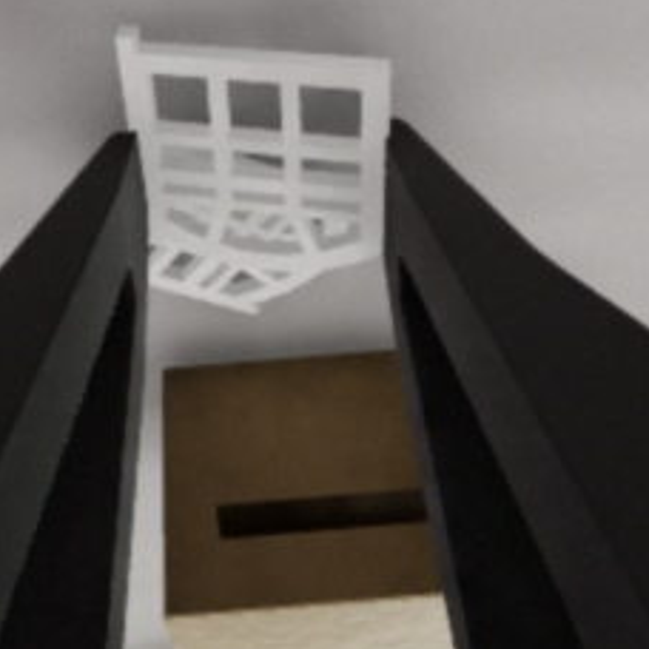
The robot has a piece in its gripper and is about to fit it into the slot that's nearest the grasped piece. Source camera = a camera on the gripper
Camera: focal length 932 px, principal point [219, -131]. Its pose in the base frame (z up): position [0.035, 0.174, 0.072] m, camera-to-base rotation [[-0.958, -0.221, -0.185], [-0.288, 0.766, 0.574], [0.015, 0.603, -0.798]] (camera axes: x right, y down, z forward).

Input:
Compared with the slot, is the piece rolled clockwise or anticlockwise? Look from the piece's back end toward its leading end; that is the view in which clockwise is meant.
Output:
clockwise

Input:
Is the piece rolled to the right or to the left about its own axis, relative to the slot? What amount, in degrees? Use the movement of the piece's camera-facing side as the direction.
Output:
left, 13 degrees

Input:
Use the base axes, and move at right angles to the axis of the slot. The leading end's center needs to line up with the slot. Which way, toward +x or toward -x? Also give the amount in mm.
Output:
-x, 6.4 mm

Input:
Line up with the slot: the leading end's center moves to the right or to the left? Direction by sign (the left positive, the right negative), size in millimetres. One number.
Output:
-7.6

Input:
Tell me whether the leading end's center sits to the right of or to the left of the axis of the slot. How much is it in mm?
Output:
left, 7.6 mm

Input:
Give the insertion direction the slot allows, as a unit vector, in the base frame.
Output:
[-0.35, 0.94, 0.00]

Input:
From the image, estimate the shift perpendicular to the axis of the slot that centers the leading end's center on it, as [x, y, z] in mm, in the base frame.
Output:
[-6.4, -2.4, 13.5]

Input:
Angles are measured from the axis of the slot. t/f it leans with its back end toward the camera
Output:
false

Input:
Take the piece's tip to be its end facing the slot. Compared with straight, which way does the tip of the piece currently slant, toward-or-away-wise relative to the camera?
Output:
Toward the camera

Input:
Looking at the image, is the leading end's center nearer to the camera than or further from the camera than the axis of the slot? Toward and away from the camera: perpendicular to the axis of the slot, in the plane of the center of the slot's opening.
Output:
further

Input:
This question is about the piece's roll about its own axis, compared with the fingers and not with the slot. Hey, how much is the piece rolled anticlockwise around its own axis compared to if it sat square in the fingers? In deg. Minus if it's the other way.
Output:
-11

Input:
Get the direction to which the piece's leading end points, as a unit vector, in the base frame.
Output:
[-0.34, 0.93, 0.16]
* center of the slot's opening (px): [329, 512]
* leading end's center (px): [264, 263]
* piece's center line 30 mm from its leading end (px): [252, 74]
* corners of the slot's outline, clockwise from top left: [215, 505], [439, 486], [446, 520], [216, 539]
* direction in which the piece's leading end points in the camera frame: [0.07, 0.88, 0.47]
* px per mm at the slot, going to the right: 7.3
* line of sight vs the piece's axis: 39 degrees
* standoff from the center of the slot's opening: 40.3 mm
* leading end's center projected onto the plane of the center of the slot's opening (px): [273, 410]
